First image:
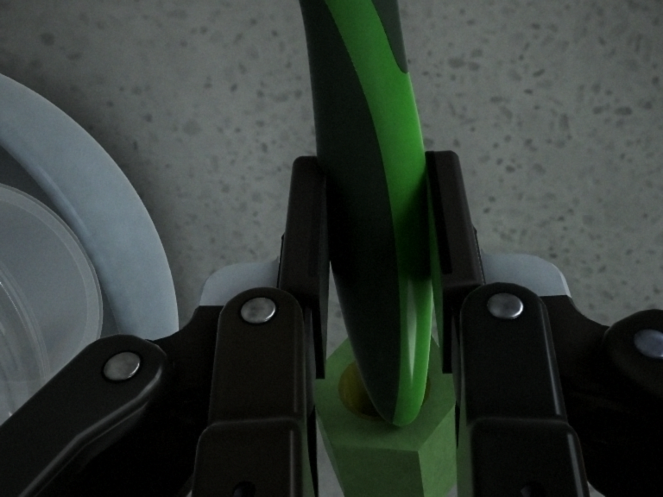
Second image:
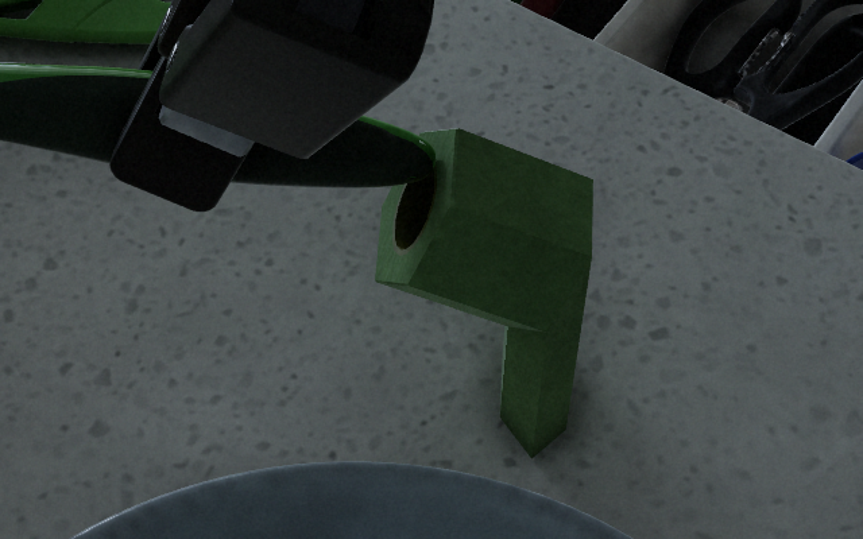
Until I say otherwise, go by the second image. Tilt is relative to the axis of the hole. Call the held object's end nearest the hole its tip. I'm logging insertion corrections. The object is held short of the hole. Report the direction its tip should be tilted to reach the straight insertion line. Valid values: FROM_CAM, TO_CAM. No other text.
FROM_CAM
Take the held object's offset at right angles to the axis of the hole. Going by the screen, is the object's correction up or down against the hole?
The correction is down on the screen.
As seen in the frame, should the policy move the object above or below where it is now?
Below
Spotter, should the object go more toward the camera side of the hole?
No
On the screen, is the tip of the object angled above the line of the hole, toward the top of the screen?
Yes
